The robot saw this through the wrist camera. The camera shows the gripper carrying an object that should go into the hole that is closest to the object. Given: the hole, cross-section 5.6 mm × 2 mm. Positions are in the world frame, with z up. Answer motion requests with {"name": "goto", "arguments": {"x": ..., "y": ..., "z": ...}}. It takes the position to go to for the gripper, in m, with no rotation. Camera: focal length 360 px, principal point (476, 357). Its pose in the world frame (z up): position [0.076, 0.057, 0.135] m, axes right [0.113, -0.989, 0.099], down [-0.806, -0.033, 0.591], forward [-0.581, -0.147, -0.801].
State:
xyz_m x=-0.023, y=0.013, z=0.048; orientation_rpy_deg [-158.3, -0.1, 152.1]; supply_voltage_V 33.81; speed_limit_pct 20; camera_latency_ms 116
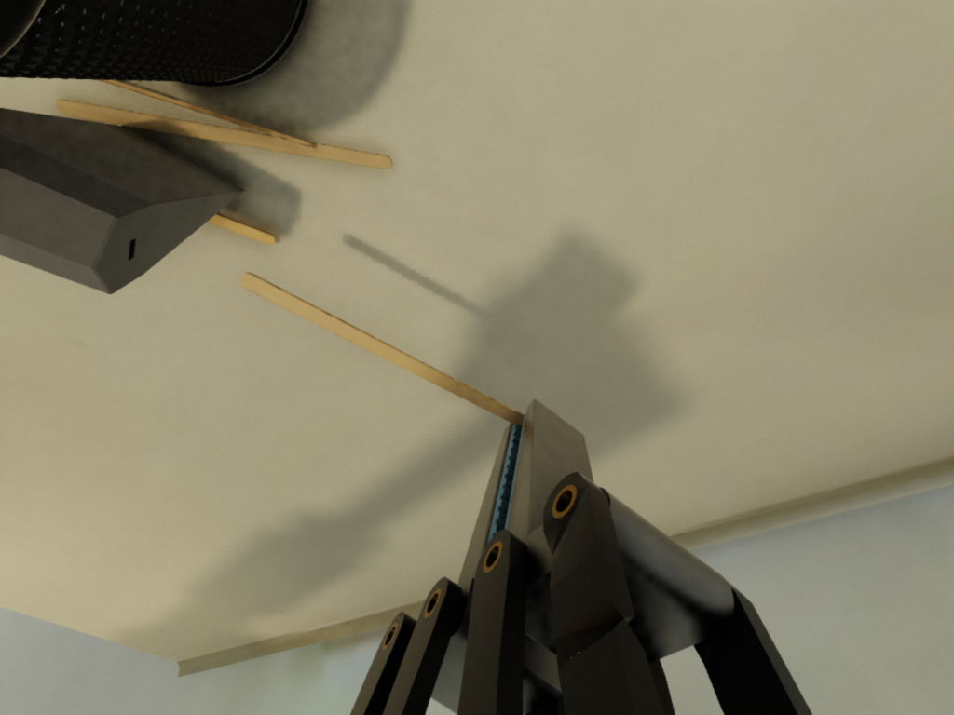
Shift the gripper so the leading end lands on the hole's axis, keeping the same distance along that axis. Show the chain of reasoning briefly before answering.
Now at x=-0.023, y=0.013, z=0.048
Move by x=-0.001, y=0.001, z=0.005
x: -0.023 - 0.001 = -0.024
y: 0.013 + 0.001 = 0.014
z: 0.048 + 0.005 = 0.053
=> {"name": "goto", "arguments": {"x": -0.024, "y": 0.014, "z": 0.053}}
